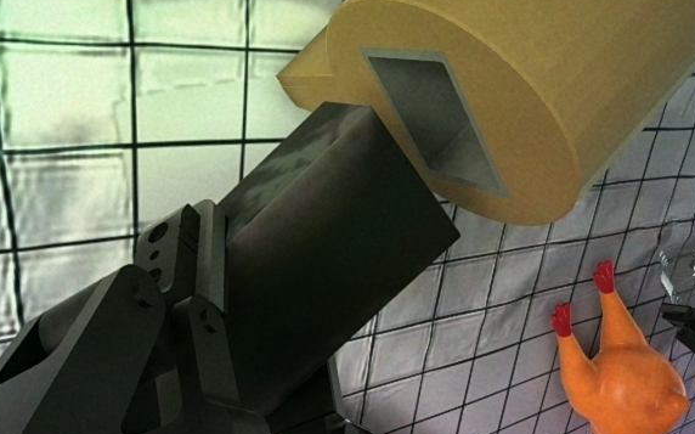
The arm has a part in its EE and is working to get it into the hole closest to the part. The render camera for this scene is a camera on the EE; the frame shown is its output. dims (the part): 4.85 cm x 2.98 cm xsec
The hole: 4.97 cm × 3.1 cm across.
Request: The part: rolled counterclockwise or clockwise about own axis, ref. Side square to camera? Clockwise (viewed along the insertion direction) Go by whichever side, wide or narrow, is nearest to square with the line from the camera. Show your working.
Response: Across its leading end, its midline runs from (346, 100) to (435, 222)
Square to the camera, that would run from (335, 106) to (453, 226)
So it's rolled about 28° clockwise
Answer: clockwise
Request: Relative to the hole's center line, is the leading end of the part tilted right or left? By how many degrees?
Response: right, 3 degrees
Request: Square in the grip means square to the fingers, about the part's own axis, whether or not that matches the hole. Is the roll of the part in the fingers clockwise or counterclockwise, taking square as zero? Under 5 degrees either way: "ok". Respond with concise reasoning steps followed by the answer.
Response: Across its leading end, its midline runs from (346, 100) to (435, 222)
Square in the fingers, that would run from (354, 102) to (426, 218)
So it's rolled about 11° counterclockwise
Answer: counterclockwise
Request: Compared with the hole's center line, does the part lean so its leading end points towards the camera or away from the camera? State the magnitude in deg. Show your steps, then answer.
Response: If it were straight, the part would be seen about 69° from end-on
It's seen about 74° from end-on
Its back end leans 74 - 69 = 5° away from the camera, so its leading end points towards the camera
Answer: towards, 5 degrees
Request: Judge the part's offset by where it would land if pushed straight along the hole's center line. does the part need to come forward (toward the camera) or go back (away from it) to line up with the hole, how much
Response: back, 6.9 mm
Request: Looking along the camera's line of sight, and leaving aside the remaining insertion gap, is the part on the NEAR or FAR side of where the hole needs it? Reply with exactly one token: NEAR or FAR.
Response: NEAR
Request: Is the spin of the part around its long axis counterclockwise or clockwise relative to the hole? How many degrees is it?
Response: counterclockwise, 11 degrees
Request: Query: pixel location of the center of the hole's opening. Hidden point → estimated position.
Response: (434, 123)
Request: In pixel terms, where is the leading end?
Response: (393, 165)
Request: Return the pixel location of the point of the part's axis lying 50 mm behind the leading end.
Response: (267, 284)
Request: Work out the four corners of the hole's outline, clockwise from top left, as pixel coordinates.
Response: (366, 55), (442, 62), (501, 190), (428, 168)
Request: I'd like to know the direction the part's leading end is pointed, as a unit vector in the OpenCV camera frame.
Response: [0.73, -0.68, 0.01]
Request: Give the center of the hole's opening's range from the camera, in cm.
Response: 17.9 cm
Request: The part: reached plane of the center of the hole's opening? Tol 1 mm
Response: no
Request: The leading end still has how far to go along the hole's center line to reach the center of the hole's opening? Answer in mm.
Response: 21.2 mm
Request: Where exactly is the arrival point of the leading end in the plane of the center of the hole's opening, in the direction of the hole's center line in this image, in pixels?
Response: (441, 114)
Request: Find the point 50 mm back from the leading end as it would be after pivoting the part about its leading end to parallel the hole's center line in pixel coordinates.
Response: (274, 291)
